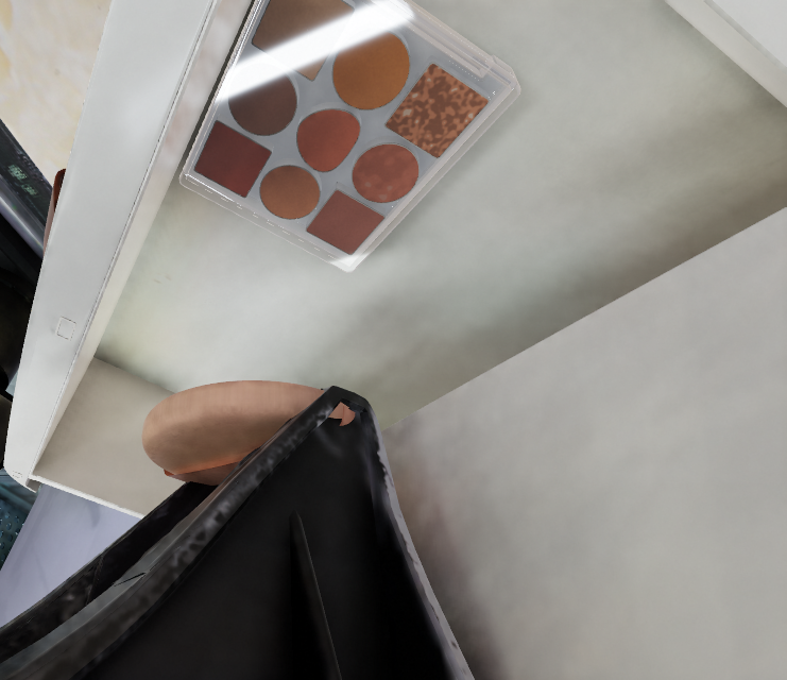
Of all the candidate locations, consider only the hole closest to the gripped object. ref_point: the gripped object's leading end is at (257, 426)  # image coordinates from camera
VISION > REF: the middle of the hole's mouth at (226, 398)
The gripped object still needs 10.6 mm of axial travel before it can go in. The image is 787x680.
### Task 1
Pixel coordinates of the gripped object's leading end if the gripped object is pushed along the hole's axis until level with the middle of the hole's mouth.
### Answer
(263, 394)
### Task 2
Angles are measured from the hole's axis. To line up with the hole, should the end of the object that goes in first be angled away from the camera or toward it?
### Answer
away
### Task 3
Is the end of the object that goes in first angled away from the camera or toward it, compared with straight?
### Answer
toward
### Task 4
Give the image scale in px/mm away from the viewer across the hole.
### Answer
1.9
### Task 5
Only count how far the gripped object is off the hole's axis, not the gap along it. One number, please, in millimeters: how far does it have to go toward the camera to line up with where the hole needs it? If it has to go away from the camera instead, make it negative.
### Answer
-6.4 mm
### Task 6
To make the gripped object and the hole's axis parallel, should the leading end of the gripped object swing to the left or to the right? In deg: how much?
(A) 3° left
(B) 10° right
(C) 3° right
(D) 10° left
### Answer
B
